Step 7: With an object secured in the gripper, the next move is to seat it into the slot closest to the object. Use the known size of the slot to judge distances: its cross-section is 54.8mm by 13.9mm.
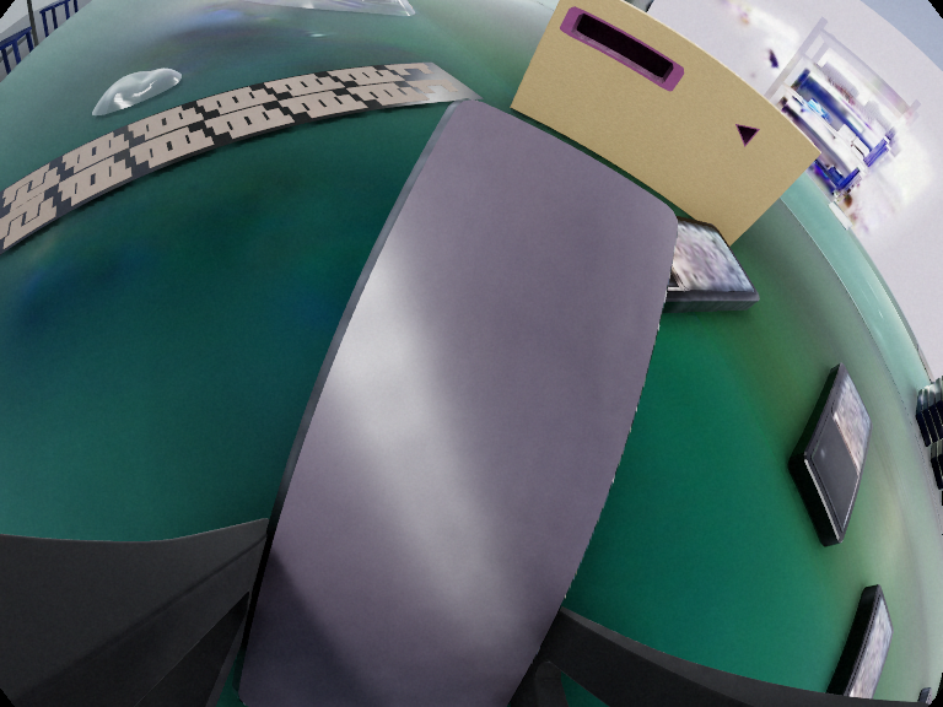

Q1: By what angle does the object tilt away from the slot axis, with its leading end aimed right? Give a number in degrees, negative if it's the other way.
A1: 1

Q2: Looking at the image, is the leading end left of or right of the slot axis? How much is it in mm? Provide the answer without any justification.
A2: left, 1.3 mm

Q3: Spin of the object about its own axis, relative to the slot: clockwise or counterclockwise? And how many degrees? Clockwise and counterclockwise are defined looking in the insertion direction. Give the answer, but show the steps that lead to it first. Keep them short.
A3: Across its leading end, its midline runs from (458, 106) to (665, 218)
Matched to the slot, that would run from (456, 113) to (671, 214)
So it's rolled about 5° clockwise
=> clockwise, 5 deg

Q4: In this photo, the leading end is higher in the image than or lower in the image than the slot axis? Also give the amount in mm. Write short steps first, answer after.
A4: Leading end at (570, 160), slot at (623, 47)
Gap along the axis ≈ 148.6 mm
Pushed straight in, it lands at (618, 59)
Its miss has a component of 12.5 px down in the image
Scale that way ≈ 1.74 px/mm
Offset = 12.5 / 1.74 = 7.2 mm
=> lower, 7.2 mm

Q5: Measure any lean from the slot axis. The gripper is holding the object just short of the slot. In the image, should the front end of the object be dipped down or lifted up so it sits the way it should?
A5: down

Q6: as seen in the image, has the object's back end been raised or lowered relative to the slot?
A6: it's been lowered.

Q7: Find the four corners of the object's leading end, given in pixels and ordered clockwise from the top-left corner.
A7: (465, 88), (681, 209), (650, 226), (453, 122)

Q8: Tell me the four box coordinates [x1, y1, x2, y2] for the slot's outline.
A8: [571, 14, 673, 83]

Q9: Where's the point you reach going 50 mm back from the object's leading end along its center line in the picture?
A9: (489, 394)

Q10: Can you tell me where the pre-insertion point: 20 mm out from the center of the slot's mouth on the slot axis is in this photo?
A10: (620, 51)

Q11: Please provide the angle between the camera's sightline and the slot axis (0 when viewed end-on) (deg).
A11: 7 deg

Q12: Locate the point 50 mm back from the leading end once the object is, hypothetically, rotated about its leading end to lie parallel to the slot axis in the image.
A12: (487, 334)
